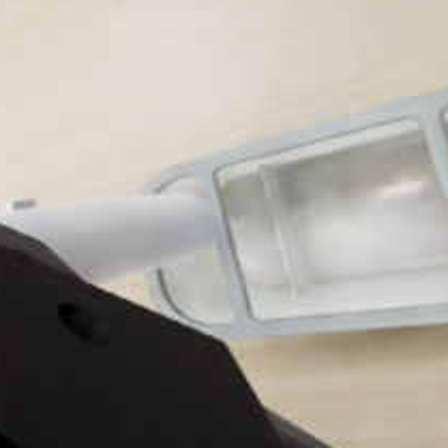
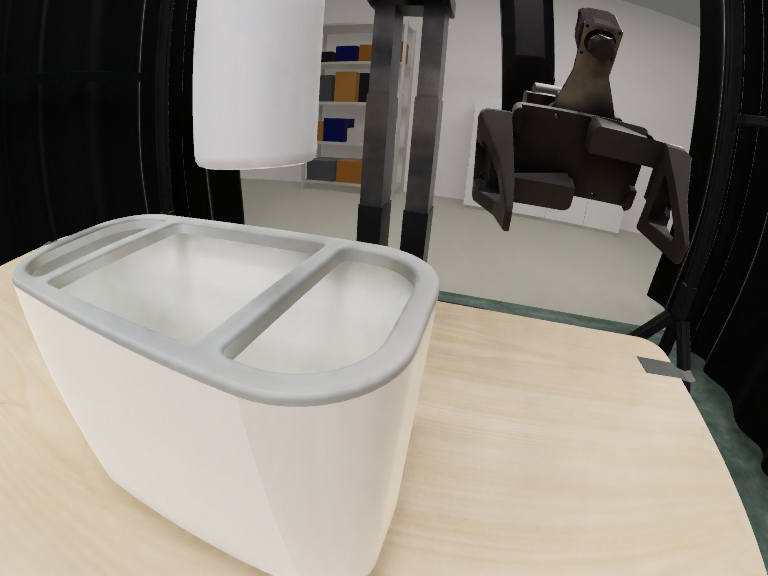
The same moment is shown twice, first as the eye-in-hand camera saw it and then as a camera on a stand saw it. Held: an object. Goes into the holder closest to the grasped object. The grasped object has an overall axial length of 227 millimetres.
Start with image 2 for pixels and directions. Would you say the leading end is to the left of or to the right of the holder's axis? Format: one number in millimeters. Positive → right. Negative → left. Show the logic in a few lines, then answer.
Leading end at (255, 162), holder at (347, 294)
Gap along the axis ≈ 31.6 mm
Pushed straight in, it lands at (262, 302)
Its miss has a component of 85.4 px left
Scale that way ≈ 4.26 px/mm
Offset = 85.4 / 4.26 = 20.0 mm
=> -20.0
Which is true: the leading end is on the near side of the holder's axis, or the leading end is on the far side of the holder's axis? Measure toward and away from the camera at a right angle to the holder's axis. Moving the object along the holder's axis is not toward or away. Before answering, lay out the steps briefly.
Image 2: leading end at (255, 162), holder at (347, 294)
Image 1: leading end at (185, 224), holder at (184, 253)
Let g be the gap along the axis, d the offset away from image 2's camera, and s the offset to the right in image 2
s ≈ -20.0 mm
In image 2 it looks 25.6 mm out along the axis: 0.89 g + 0.45 d + 0.06 s = 25.6
In image 1 it looks -10.3 mm across the axis (down is positive): 0.93 d + 0.37 s = -10.3
Solving: g = 31.7 mm, d = -3.1 mm
=> Near side
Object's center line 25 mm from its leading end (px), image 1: (158, 230)
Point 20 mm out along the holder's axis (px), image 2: (350, 212)
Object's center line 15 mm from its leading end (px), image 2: (256, 88)
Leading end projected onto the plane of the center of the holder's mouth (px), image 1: (214, 218)
